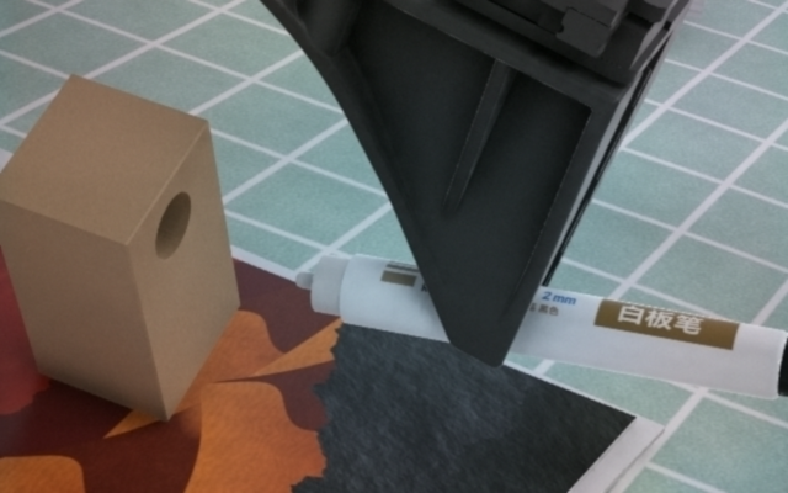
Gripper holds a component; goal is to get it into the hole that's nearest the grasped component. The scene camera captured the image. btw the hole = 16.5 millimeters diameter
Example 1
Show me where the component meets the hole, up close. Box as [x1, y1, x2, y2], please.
[80, 60, 490, 470]
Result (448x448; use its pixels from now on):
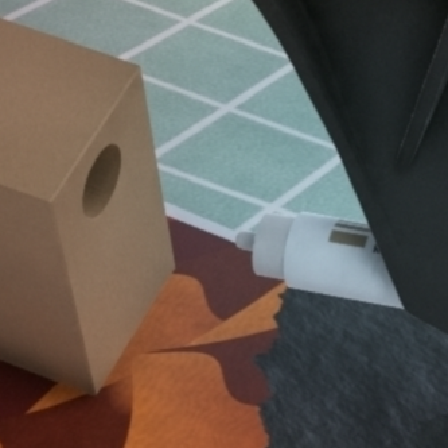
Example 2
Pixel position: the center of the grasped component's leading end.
[235, 238]
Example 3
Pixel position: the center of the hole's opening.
[102, 181]
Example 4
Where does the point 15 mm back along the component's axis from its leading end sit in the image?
[304, 250]
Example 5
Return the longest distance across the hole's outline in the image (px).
79
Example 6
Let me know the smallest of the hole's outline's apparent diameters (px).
30
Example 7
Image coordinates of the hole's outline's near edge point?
[87, 175]
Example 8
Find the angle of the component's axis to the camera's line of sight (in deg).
72
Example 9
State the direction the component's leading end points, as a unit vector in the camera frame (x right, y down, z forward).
[-0.95, -0.17, 0.28]
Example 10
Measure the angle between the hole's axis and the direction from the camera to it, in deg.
68
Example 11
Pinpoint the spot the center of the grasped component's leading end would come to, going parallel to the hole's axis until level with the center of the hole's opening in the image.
[96, 188]
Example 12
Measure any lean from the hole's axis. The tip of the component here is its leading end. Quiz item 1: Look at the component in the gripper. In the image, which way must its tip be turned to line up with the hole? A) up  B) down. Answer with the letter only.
A
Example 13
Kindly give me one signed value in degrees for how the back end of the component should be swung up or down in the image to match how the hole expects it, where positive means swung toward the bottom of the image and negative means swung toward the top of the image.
+9°
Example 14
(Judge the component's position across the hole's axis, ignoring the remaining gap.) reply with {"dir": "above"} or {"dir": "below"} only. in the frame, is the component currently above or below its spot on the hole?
{"dir": "below"}
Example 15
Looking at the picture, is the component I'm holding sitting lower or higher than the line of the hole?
lower
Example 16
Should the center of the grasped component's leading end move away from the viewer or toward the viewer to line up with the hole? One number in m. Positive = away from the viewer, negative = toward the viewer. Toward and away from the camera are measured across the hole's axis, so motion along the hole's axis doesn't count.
0.0013
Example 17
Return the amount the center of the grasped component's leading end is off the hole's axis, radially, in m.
0.0021
